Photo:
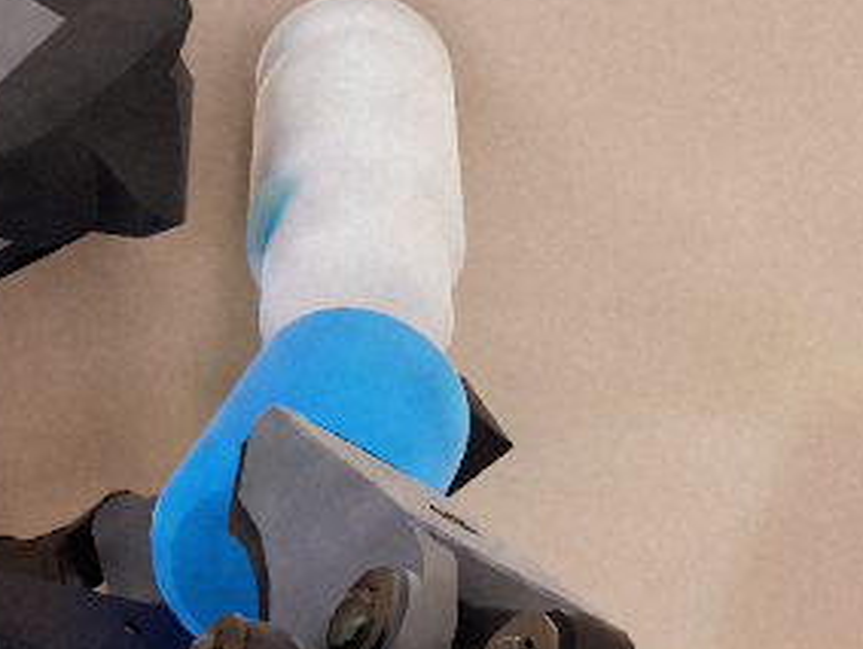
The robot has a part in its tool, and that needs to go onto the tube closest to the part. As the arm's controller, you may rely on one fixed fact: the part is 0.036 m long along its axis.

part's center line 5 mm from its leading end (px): [346, 431]
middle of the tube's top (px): [356, 328]
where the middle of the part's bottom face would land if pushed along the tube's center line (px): [357, 341]
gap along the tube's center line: 14 mm
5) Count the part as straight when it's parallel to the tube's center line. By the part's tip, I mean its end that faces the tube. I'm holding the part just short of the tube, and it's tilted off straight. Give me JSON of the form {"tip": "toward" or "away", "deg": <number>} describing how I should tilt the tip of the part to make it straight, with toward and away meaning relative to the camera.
{"tip": "toward", "deg": 11}
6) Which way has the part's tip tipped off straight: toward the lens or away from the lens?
Away from the lens, by 11°.
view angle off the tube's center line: 34°
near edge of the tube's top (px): [356, 244]
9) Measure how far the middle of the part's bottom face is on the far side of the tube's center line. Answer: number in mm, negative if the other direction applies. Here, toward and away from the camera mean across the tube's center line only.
+2
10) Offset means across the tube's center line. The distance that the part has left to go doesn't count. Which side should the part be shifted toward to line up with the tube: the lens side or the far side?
the lens side
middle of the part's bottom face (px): [357, 412]
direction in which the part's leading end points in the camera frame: [0.21, -0.47, 0.86]
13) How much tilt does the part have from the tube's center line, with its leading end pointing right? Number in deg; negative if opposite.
+14
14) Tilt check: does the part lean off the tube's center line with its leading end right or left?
right
